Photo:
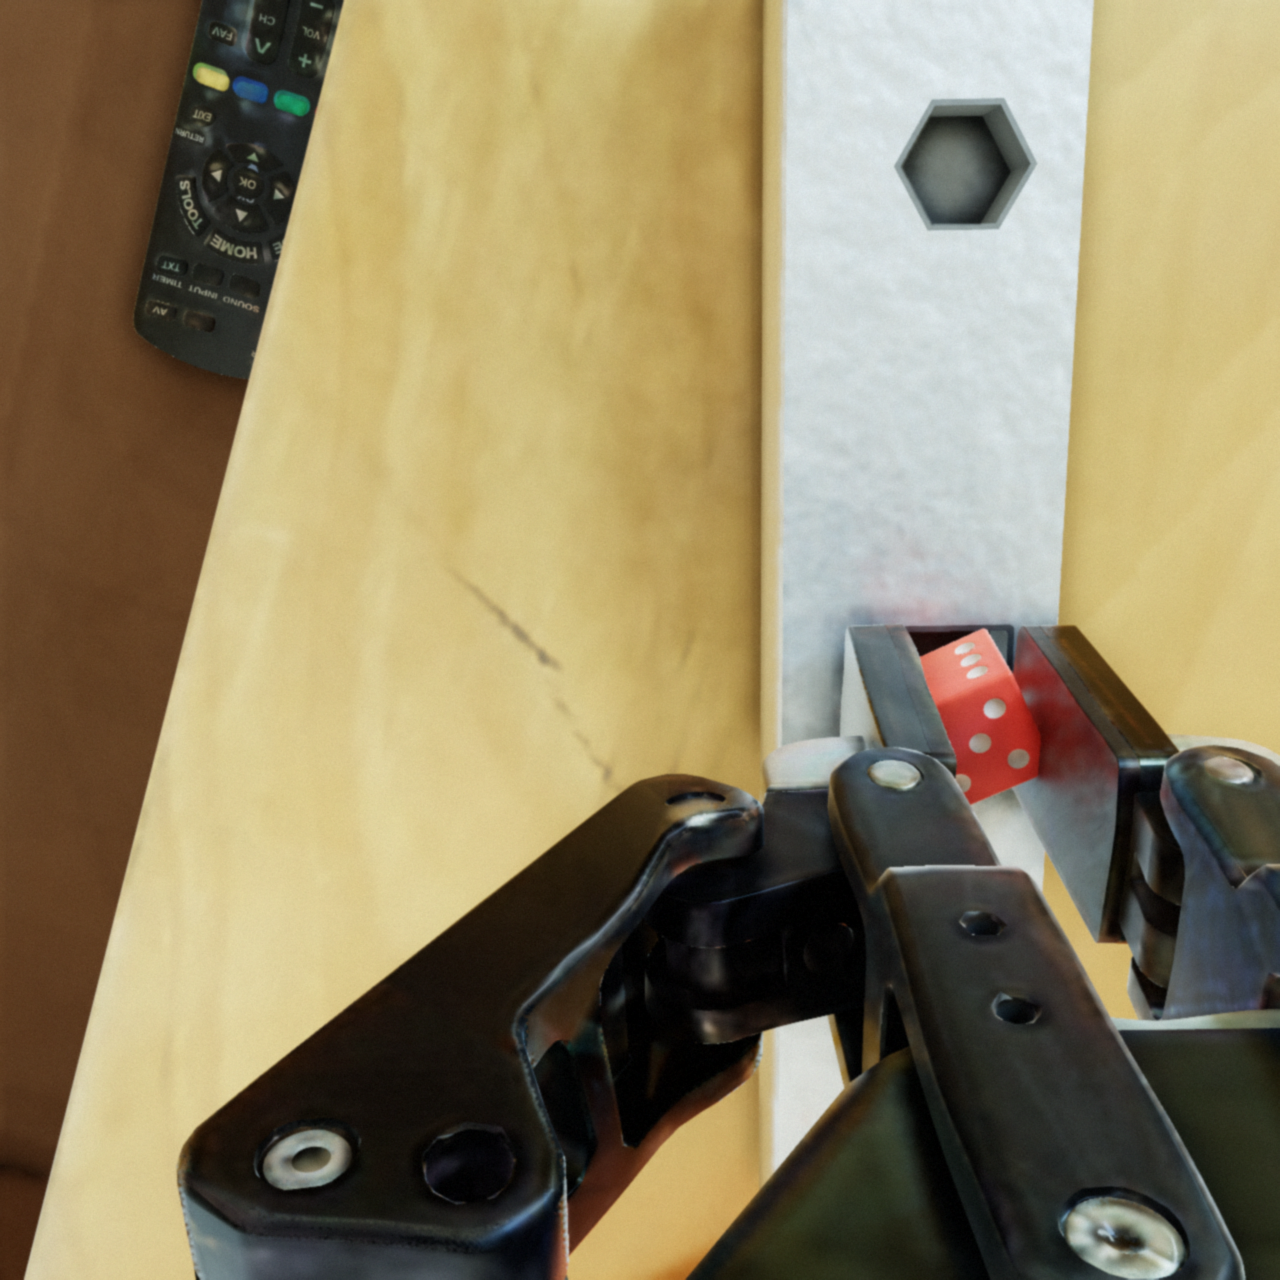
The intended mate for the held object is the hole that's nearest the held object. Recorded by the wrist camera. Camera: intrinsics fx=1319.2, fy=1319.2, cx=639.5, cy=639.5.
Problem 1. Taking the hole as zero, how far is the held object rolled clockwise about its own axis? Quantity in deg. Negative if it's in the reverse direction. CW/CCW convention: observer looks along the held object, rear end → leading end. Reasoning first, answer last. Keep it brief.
Across its leading end, its midline runs from (902, 719) to (1006, 672)
Matched to the hole, that would run from (897, 696) to (1010, 695)
So it's rolled about 27° anticlockwise
Final answer: -27

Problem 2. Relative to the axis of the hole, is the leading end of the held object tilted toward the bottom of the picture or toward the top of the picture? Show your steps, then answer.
Leading end at (954, 695)
10 mm back along its center line: (970, 730)
If it were straight, that would be at (973, 718)
The difference has a component of 12.2 px toward the bottom of the picture
At about 8.04 px/mm, that's 12.2 / 8.04 = 1.5 mm
Its rear end leans asin(1.5 / 10) = 9° that way, so its leading end points toward the top of the picture
Final answer: Up

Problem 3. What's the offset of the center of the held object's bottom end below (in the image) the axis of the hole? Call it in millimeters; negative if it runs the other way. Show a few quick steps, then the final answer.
Leading end at (954, 695), hole at (945, 689)
Gap along the axis ≈ 3.1 mm
Pushed straight in, it lands at (948, 689)
Its miss has a component of 0.1 px toward the bottom of the picture
Scale that way ≈ 7.5 px/mm
Offset = 0.1 / 7.5 = 0.0 mm
Final answer: 0.0

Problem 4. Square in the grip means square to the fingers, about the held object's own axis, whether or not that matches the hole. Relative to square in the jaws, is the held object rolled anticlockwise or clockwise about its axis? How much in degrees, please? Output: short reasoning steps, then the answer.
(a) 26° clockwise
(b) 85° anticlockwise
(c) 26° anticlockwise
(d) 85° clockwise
Across its leading end, its midline runs from (902, 719) to (1006, 672)
Square in the fingers, that would run from (897, 696) to (1010, 695)
So it's rolled about 26° anticlockwise
Final answer: c

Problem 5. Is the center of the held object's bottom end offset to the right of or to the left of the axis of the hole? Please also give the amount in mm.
0.3 mm right

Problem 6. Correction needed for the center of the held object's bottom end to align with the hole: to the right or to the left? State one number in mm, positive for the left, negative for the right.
0.3
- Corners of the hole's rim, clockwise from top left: (887, 632), (1008, 630), (1002, 745), (884, 746)
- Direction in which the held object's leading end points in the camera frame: [0.03, -0.38, 0.93]
